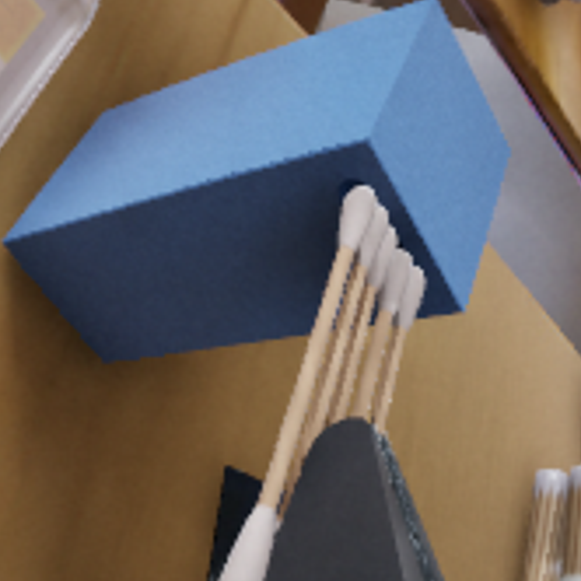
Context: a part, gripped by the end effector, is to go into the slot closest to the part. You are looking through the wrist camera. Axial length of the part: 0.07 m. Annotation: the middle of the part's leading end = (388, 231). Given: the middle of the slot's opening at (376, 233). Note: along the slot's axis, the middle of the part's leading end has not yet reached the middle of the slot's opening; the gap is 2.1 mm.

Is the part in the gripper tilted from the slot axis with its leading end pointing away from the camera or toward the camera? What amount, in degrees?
Away, 4°
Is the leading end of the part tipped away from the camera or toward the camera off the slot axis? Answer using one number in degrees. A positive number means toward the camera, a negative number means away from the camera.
-4
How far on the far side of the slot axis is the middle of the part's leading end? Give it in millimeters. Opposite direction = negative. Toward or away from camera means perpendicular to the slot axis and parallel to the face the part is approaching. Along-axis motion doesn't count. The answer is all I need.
-4
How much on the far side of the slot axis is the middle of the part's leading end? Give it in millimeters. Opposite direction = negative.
-4
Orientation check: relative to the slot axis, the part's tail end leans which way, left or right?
Right
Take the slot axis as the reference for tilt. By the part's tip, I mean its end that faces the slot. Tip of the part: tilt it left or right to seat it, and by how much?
Right by 5°
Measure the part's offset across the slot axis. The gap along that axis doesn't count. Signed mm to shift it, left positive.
2 mm
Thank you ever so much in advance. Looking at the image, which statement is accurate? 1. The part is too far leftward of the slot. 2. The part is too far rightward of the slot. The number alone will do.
2
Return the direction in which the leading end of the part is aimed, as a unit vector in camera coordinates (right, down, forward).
[0.24, -0.70, 0.67]
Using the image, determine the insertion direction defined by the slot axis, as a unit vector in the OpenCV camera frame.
[0.33, -0.71, 0.62]
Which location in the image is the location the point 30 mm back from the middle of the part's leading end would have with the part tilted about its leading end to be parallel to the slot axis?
(328, 380)
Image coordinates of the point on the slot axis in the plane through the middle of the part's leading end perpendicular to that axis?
(372, 243)
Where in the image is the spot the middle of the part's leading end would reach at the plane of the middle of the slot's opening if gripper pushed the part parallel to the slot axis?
(392, 222)
